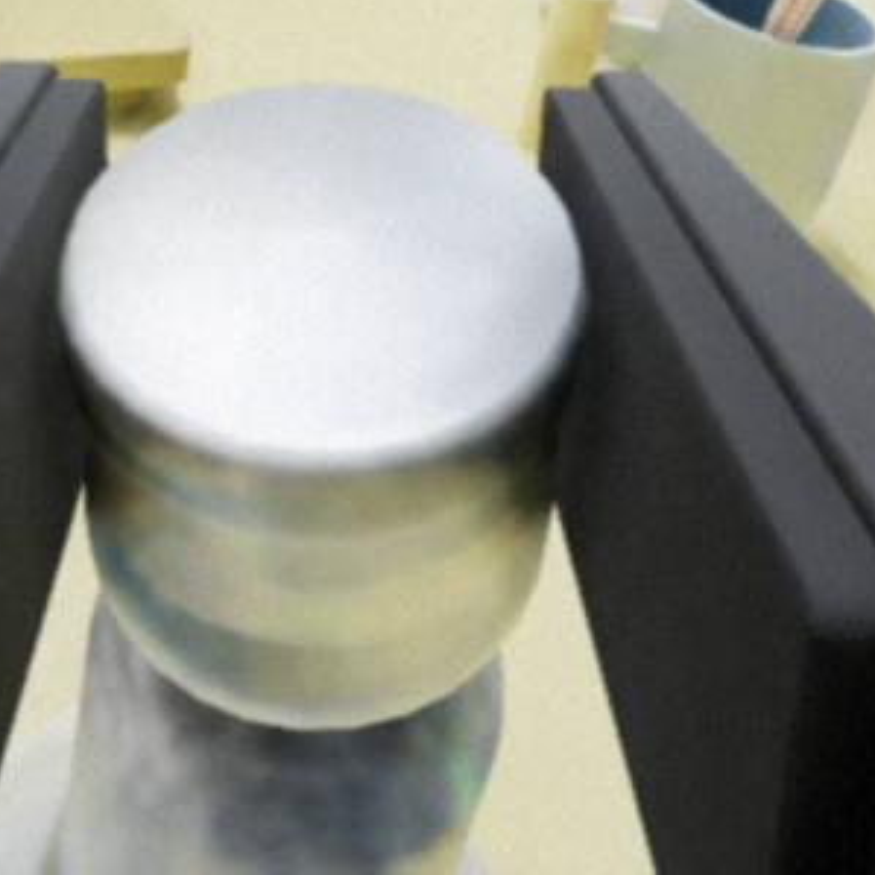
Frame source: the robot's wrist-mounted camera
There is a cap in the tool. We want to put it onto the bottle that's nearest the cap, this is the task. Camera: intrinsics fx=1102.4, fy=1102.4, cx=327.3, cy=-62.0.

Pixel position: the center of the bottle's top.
[299, 641]

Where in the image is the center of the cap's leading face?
[318, 490]

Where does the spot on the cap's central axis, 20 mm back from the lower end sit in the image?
[323, 259]

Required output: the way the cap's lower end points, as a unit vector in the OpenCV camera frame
[-0.02, 0.88, 0.47]

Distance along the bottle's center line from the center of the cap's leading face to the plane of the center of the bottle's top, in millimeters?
9.8 mm

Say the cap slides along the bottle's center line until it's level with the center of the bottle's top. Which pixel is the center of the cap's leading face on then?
[294, 596]

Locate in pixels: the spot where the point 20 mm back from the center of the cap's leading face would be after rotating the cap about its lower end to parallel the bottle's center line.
[376, 237]

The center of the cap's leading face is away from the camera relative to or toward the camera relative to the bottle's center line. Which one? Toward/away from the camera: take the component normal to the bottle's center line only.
Away

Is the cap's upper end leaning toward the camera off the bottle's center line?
Yes

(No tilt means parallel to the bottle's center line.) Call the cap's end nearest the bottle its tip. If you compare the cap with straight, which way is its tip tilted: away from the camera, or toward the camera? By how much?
Away from the camera, 8 degrees
